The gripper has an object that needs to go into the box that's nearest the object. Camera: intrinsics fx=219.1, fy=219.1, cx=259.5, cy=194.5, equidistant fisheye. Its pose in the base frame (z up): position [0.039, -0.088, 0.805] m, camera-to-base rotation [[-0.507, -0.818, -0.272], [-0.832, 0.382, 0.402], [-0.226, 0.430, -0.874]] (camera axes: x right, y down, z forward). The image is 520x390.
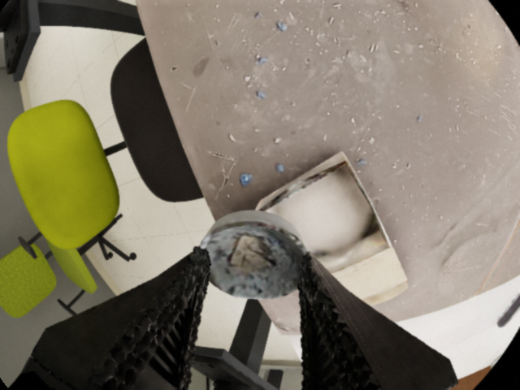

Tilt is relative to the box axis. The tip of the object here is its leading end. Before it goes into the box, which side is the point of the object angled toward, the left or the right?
It's angled toward the left.

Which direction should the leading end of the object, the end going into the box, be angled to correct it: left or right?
right

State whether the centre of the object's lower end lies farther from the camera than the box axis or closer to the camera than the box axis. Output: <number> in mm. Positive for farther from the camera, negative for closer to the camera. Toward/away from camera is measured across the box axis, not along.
13.7

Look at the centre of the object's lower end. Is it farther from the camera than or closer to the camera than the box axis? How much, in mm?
farther, 13.7 mm

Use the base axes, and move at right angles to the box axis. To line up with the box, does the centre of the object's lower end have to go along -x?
yes

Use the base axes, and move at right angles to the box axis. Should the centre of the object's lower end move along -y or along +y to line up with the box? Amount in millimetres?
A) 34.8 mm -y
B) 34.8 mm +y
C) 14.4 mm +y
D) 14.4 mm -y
A

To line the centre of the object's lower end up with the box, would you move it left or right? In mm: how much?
right, 32.9 mm

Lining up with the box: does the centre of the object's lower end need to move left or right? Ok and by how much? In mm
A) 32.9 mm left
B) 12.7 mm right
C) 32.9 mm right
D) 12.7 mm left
C

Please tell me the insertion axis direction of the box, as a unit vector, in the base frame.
[0.00, 0.00, -1.00]

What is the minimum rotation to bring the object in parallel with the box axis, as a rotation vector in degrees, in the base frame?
[-9, 6, 0]
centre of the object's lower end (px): x=254, y=250
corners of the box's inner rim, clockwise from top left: x=252, y=217, x=346, y=163, x=390, y=248, x=307, y=283
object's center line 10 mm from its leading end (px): x=253, y=264
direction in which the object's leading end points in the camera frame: [0.04, -0.44, 0.90]
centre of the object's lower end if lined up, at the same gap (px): x=325, y=241
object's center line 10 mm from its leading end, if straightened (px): x=248, y=263
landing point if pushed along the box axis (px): x=256, y=244
